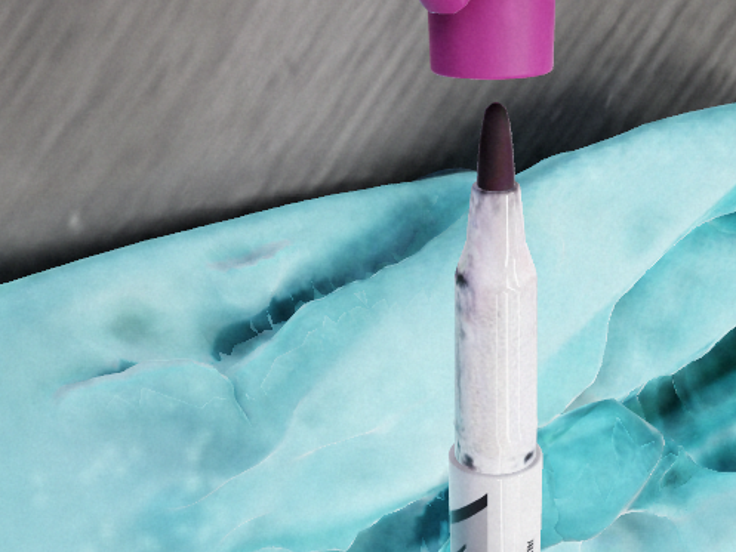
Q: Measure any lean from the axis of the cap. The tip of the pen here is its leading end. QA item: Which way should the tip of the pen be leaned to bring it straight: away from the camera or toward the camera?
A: The tip should be leaned 8° away from the camera.
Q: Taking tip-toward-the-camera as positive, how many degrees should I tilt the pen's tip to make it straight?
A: -8 degrees
